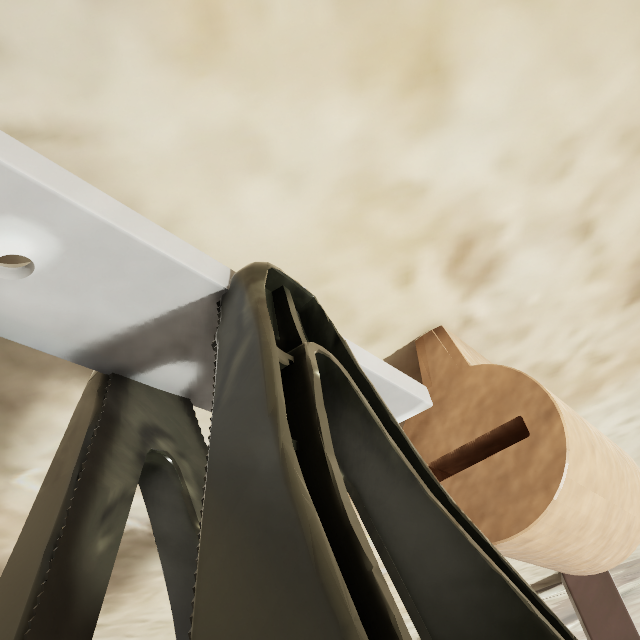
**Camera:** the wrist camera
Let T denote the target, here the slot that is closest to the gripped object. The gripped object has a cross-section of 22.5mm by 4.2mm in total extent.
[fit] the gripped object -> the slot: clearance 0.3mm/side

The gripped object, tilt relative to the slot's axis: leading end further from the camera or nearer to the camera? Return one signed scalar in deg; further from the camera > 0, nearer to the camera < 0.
3
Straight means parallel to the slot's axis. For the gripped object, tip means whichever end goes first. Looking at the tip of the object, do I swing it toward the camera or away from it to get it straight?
Toward
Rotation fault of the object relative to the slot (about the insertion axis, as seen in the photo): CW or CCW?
CW
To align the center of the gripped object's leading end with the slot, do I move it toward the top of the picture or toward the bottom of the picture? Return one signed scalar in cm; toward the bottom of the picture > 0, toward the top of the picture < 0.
-0.3
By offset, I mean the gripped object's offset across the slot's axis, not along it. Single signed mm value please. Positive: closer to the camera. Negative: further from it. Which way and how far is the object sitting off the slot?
-7
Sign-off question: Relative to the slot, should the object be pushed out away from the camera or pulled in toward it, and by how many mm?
In toward the camera, 7 mm
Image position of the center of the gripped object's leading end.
(379, 422)
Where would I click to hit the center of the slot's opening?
(476, 450)
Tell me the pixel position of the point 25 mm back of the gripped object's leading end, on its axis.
(304, 387)
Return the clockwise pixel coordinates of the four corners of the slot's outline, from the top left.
(425, 464), (521, 414), (530, 435), (433, 485)
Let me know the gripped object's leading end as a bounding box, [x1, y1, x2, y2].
[327, 386, 434, 456]
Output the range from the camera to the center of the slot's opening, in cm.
16.1 cm
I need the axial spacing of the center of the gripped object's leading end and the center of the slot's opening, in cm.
2.6
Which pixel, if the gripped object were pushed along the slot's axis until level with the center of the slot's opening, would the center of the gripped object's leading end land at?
(442, 452)
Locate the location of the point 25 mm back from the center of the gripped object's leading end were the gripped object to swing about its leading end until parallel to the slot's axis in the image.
(299, 384)
